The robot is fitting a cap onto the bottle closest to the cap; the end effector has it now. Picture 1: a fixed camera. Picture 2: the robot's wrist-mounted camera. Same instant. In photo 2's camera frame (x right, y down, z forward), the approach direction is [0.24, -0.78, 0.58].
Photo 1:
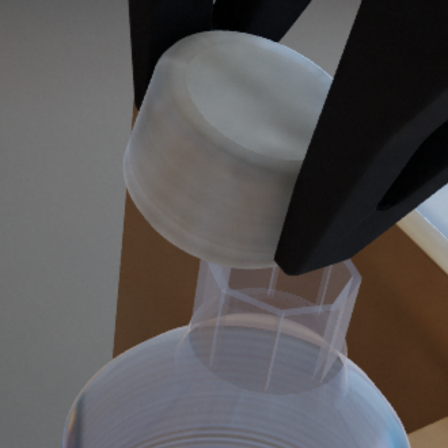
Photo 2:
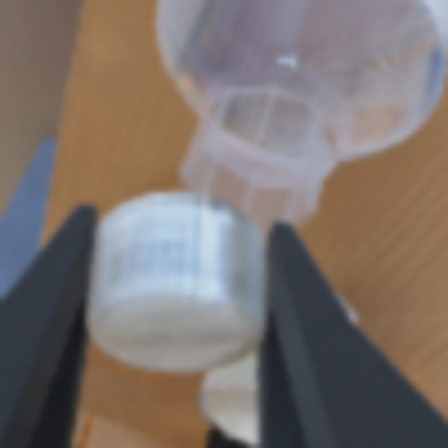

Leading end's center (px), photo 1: (224, 197)
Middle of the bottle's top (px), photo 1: (283, 264)
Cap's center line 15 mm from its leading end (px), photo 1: (257, 123)
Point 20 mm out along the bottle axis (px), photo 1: (307, 151)
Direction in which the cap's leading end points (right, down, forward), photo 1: [-0.46, 0.57, 0.68]
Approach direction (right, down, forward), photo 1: [-0.28, 0.74, 0.61]
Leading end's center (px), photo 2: (179, 237)
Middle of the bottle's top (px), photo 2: (245, 194)
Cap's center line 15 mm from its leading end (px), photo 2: (176, 314)
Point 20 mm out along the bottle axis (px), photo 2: (214, 290)
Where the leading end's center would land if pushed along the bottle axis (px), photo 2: (193, 200)
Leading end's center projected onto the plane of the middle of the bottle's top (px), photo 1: (216, 244)

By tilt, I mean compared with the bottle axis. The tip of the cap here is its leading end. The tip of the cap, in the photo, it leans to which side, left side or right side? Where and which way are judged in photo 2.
left

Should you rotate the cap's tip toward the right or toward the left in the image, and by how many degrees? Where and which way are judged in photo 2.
Toward the right, 14.7°

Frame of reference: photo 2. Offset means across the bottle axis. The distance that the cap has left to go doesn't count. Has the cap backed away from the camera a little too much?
Yes

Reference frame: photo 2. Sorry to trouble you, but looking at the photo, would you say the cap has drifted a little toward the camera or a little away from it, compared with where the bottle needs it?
away

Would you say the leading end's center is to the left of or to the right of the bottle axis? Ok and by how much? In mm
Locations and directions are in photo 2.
Left, 8.2 mm
